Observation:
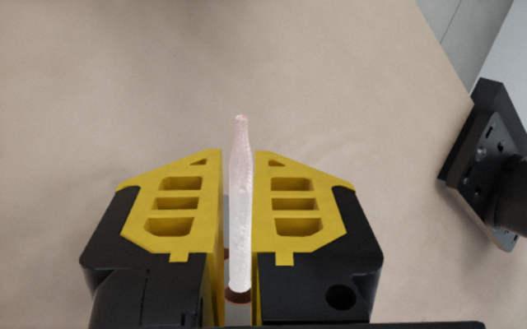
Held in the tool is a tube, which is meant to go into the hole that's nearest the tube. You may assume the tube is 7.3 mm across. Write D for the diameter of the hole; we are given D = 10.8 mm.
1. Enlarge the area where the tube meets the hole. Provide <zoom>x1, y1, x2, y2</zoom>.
<zoom>140, 159, 310, 329</zoom>
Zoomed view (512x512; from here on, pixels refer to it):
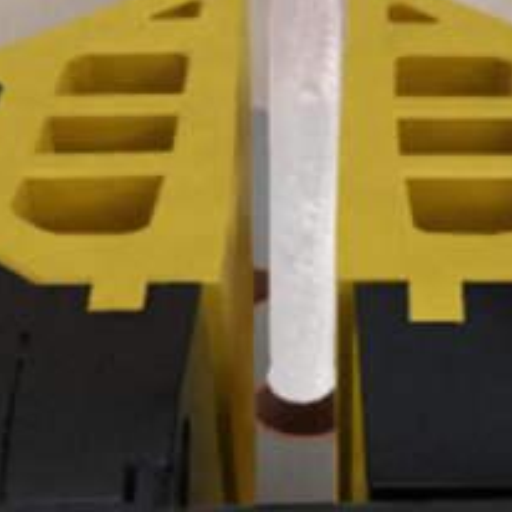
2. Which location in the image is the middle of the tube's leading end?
(301, 378)
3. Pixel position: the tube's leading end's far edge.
(303, 355)
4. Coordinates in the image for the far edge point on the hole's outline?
(302, 380)
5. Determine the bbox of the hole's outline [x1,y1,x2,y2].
[250, 380, 349, 436]
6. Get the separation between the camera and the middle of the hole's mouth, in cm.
21.2 cm
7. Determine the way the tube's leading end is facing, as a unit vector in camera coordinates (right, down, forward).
[-0.03, 0.84, 0.54]
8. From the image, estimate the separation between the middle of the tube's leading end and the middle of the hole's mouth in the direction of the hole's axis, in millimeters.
5.1 mm
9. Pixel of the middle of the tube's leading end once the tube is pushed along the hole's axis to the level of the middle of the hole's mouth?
(298, 418)
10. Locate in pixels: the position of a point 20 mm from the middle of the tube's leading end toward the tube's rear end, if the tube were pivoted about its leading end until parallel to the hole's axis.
(317, 215)
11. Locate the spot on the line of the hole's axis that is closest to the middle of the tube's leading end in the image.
(304, 368)
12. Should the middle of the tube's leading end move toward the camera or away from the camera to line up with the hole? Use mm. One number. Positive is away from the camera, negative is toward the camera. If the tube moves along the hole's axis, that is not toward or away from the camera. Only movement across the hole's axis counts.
+2.1
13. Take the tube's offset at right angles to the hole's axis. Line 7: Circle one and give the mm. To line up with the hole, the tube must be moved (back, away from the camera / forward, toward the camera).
Back, away from the camera, 2.1 mm
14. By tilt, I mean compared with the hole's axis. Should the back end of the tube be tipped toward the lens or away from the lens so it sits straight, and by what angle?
Away from the lens, 11°
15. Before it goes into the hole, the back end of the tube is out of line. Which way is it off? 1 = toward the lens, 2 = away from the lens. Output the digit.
1
